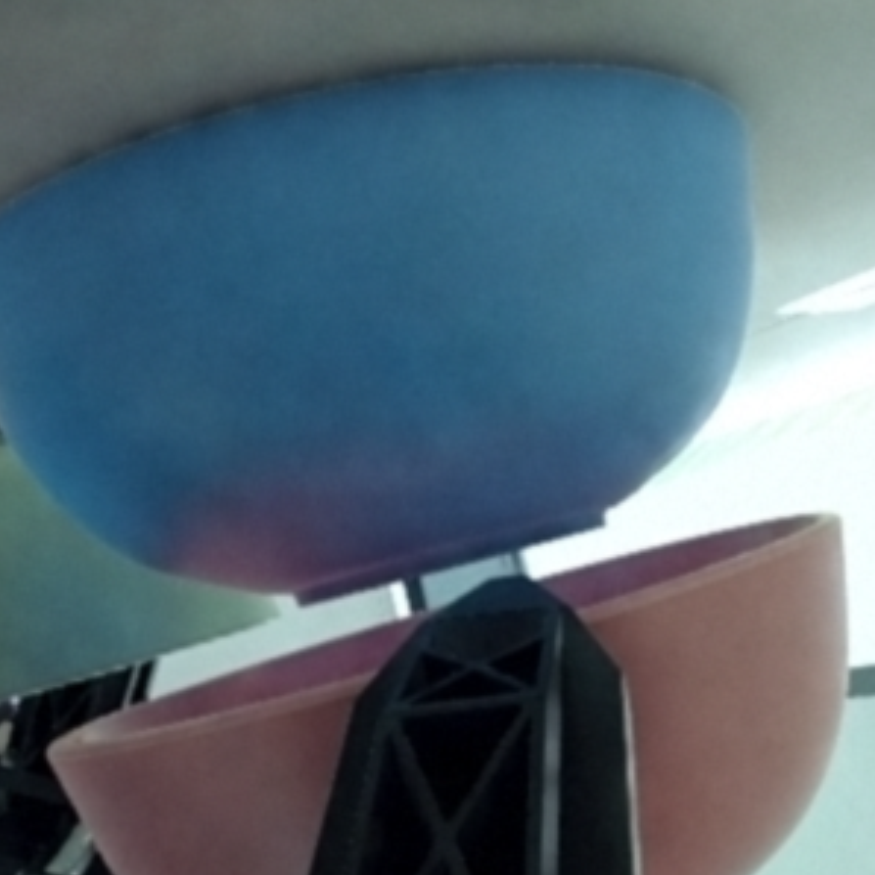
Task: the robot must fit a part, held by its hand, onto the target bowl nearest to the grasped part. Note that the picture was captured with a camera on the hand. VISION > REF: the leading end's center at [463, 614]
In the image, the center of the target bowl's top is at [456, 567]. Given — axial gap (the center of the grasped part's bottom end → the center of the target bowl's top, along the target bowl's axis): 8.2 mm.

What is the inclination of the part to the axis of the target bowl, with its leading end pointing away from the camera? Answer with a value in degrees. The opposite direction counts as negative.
-1.2
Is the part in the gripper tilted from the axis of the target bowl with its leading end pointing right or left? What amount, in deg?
Left, 1.2°
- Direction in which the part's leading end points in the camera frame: [-0.27, -0.96, 0.04]
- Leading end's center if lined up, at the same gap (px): [468, 614]
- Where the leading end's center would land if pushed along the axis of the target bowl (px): [452, 568]
